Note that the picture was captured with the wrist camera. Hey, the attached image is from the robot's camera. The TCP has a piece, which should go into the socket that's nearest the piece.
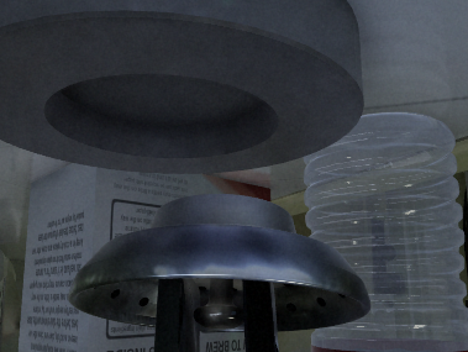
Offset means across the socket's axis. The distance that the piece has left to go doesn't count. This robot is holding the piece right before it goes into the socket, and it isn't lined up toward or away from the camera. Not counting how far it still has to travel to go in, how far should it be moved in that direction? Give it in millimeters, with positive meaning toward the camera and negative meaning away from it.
-9.9 mm

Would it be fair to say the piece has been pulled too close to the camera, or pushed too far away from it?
pulled

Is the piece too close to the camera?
Yes.

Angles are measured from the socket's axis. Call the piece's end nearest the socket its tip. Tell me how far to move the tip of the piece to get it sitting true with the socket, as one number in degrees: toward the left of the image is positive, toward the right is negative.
3°

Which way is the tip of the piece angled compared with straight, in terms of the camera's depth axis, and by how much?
Away from the camera, 11°

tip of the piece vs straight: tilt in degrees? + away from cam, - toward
+11°

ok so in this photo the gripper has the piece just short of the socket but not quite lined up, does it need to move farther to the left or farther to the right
farther to the left
